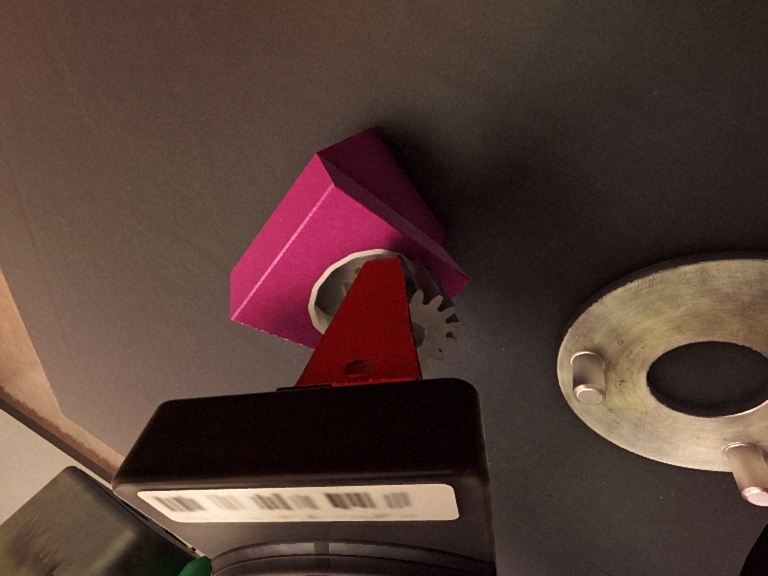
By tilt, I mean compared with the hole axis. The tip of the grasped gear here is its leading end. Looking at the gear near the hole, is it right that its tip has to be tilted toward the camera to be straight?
Yes

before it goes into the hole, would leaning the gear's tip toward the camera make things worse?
no

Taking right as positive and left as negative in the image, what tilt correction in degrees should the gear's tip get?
-2.4°

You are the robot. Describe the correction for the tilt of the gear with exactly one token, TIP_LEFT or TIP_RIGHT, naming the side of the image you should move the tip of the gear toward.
TIP_LEFT

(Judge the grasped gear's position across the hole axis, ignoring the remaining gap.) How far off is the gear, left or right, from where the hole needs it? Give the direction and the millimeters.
7.8 mm right
